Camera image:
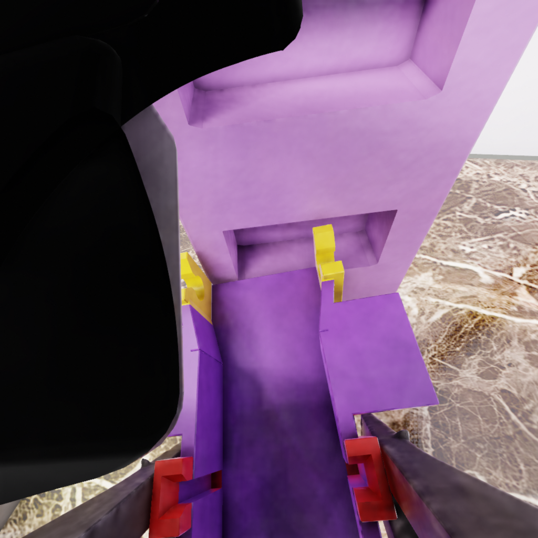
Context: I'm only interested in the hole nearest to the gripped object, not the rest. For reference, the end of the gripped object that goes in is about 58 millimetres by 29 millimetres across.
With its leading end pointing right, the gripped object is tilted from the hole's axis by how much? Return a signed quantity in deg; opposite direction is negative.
-0.1
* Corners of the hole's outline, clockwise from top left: [222, 230], [397, 209], [377, 265], [238, 281]
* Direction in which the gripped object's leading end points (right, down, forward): [-0.10, -0.85, 0.51]
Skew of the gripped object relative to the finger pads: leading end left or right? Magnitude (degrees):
Left, 1.0°
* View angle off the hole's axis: 51.7°
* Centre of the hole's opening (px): [308, 250]
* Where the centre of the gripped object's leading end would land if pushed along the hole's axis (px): [256, 253]
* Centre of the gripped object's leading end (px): [257, 260]
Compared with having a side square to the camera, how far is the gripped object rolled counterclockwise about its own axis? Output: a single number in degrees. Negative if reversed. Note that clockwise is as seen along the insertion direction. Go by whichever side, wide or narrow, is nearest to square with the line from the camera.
9.8
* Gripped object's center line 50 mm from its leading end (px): [269, 399]
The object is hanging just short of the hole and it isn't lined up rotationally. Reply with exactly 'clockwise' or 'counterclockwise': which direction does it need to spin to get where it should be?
clockwise
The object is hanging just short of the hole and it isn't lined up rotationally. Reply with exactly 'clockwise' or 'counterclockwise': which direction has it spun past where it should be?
counterclockwise
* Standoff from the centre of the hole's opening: 3 mm
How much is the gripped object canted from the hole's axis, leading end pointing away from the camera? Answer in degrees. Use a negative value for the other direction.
-5.0
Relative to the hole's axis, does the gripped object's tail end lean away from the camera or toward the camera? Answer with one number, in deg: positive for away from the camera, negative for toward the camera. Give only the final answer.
5.0
